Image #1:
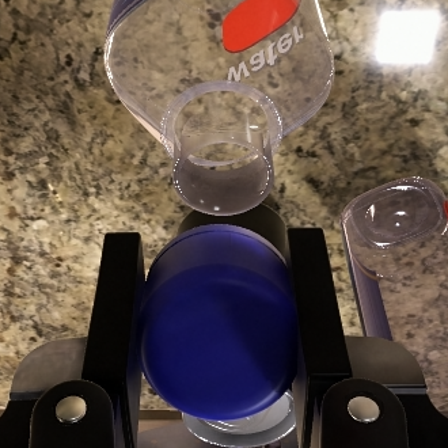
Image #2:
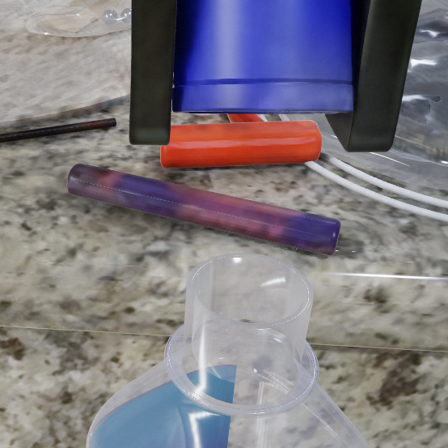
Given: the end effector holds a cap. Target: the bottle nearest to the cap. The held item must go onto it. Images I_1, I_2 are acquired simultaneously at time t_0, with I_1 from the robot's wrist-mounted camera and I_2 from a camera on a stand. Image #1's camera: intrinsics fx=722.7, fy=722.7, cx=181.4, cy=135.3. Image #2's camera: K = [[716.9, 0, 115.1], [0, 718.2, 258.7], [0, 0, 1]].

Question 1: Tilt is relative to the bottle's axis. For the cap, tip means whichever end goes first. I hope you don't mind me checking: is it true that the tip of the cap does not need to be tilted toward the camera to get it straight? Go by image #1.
No

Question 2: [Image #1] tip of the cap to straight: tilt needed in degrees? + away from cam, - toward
-24.9°

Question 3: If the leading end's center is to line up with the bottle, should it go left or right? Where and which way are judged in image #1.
Right

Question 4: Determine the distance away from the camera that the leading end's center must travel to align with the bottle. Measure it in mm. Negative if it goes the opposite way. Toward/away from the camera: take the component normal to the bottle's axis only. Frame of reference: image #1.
0.5
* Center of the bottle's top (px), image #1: (223, 178)
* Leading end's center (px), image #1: (219, 294)
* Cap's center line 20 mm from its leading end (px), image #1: (219, 341)
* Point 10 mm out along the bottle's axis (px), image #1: (224, 205)
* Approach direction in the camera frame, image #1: [0.02, -0.60, 0.80]
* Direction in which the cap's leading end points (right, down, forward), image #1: [0.06, -0.20, 0.98]
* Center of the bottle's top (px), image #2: (249, 288)
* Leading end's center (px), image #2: (261, 112)
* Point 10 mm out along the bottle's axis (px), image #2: (254, 247)
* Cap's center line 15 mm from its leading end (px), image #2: (265, 21)
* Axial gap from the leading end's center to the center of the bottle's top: 37.6 mm
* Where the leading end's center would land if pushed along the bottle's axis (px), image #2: (240, 286)
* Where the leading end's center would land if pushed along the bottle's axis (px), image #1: (216, 176)

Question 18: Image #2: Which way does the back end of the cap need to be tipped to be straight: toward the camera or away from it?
The back end needs to be tipped toward the camera.

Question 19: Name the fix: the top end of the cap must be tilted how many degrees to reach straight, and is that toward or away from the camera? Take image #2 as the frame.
24.5 degrees toward the camera
